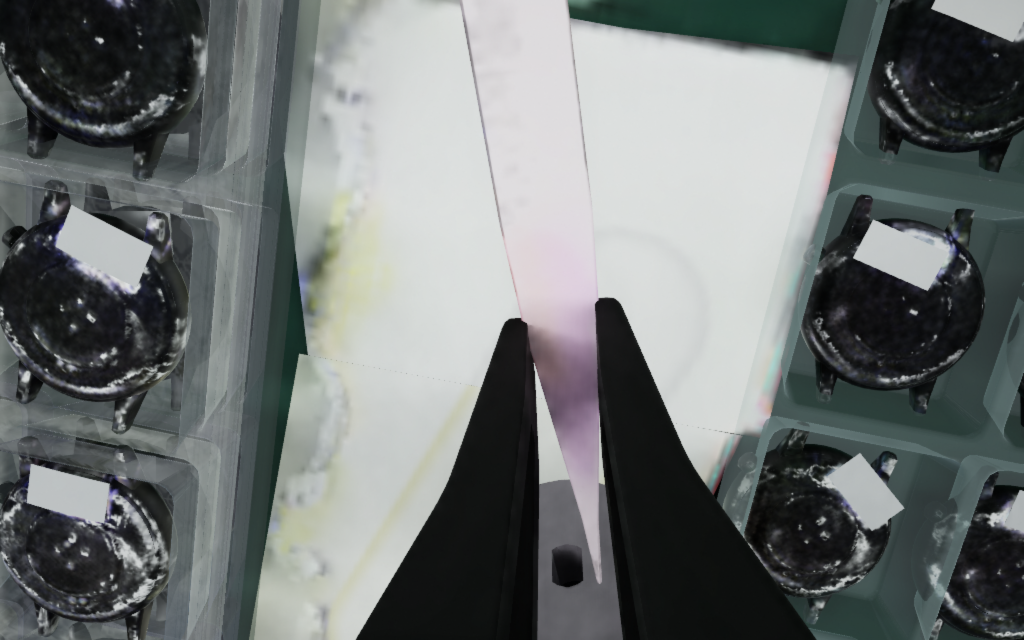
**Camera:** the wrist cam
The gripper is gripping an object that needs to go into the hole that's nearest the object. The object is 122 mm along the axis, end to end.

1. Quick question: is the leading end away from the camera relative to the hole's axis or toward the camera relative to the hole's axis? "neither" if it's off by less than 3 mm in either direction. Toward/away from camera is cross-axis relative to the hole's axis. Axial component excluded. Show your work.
Leading end at (598, 570), hole at (567, 565)
Gap along the axis ≈ 9.6 mm
Pushed straight in, it lands at (602, 591)
Its miss has a component of 31.6 px toward the camera
Scale that way ≈ 4.4 px/mm
Offset = 31.6 / 4.4 = 7.2 mm
So: toward
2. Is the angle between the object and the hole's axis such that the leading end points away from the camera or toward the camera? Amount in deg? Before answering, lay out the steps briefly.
Leading end at (598, 570)
50 mm back along its center line: (575, 411)
If it were straight, that would be at (575, 427)
The difference has a component of 16.0 px away from the camera
At about 5.06 px/mm, that's 16.0 / 5.06 = 3.2 mm
Its rear end leans asin(3.2 / 50) = 4° that way, so its leading end points toward the camera
So: 4° toward
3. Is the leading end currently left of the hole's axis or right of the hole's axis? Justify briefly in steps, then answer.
Leading end at (598, 570), hole at (567, 565)
Gap along the axis ≈ 9.6 mm
Pushed straight in, it lands at (602, 591)
Its miss has a component of 29.5 px right
Scale that way ≈ 4.63 px/mm
Offset = 29.5 / 4.63 = 6.4 mm
So: right
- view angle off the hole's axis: 27°
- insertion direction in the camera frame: [0.15, 0.68, 0.72]
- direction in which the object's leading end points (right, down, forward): [0.15, 0.73, 0.67]
